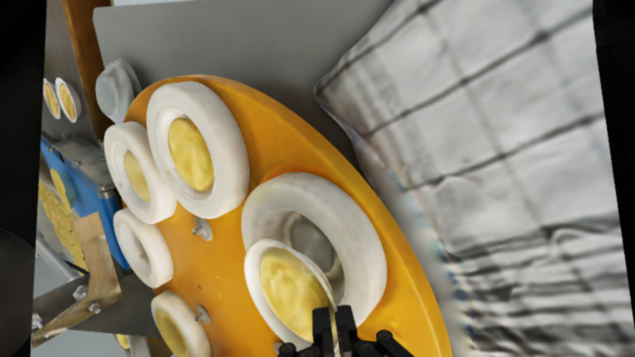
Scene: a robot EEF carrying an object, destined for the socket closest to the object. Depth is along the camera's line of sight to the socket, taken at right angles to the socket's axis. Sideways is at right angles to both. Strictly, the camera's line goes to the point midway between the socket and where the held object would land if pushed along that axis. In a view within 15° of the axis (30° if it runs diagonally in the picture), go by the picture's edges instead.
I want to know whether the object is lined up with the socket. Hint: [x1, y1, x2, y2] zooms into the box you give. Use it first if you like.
[200, 97, 460, 357]
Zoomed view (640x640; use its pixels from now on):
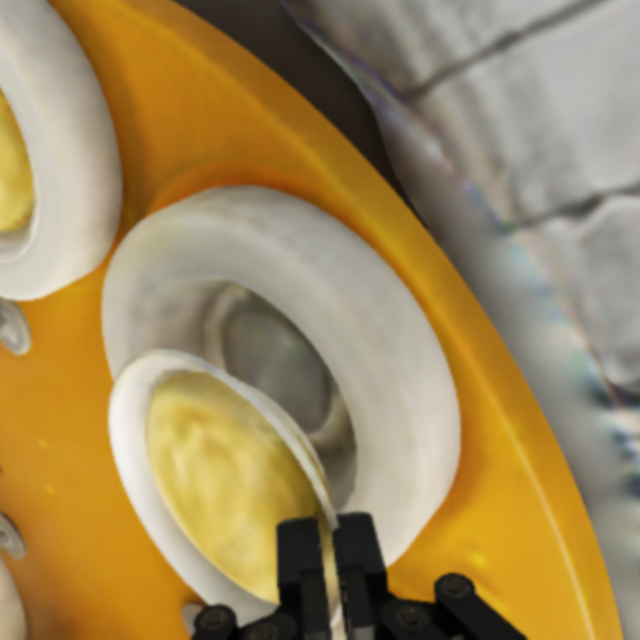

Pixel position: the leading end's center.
(254,464)

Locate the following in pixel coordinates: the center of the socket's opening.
(239,405)

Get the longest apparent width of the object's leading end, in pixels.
207 px

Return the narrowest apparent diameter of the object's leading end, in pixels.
113 px

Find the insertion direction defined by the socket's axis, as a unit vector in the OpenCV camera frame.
[0.61, -0.32, 0.72]

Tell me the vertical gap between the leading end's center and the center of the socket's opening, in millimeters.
5.0 mm

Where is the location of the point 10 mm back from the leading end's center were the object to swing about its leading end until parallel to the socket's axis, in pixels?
(227,487)

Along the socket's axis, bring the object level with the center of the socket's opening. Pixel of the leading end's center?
(267,453)

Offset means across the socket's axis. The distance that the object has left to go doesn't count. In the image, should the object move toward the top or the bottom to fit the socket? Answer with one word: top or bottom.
top

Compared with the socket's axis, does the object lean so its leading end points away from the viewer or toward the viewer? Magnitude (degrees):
toward, 1°
